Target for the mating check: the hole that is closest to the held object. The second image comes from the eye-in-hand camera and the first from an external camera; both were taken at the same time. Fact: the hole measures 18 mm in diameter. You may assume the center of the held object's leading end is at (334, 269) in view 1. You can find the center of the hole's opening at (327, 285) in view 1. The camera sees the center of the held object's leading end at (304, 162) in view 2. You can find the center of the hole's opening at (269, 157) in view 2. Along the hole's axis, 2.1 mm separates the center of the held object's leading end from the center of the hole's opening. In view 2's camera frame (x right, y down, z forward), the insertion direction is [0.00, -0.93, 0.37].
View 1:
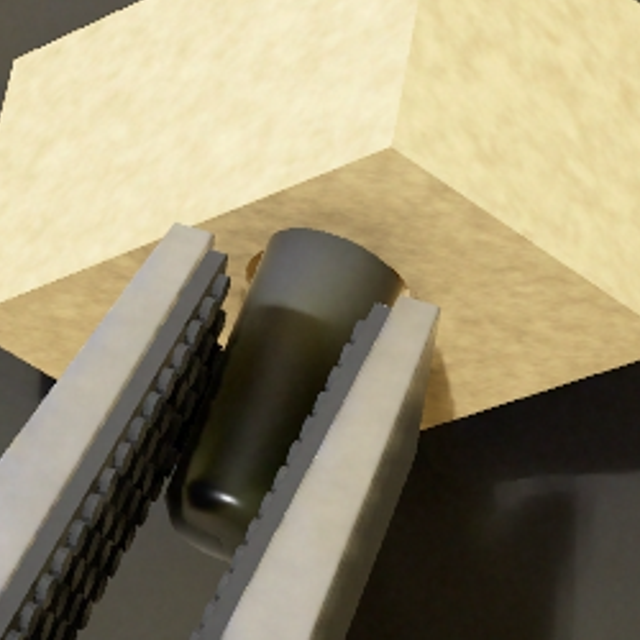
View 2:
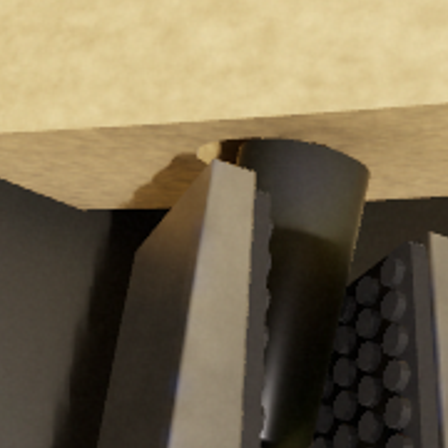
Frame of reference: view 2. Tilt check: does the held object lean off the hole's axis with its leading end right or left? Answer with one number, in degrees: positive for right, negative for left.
11

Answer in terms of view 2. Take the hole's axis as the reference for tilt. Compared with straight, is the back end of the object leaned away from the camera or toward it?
Toward the camera

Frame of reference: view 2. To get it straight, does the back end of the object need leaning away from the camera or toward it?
Away from the camera

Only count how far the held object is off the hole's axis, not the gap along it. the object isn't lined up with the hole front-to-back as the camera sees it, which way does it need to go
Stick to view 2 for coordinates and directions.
back, away from the camera
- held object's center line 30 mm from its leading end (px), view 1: (232, 509)
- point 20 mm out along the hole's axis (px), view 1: (296, 447)
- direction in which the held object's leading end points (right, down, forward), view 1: [0.36, -0.80, 0.47]
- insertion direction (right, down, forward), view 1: [0.17, -0.83, 0.53]
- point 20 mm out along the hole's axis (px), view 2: (265, 320)
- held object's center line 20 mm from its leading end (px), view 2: (268, 332)
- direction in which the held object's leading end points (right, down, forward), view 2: [0.18, -0.88, 0.43]
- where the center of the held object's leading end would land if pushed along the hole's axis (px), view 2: (305, 145)
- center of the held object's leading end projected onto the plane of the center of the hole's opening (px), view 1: (337, 252)

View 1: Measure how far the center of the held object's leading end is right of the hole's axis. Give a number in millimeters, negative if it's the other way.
0.3
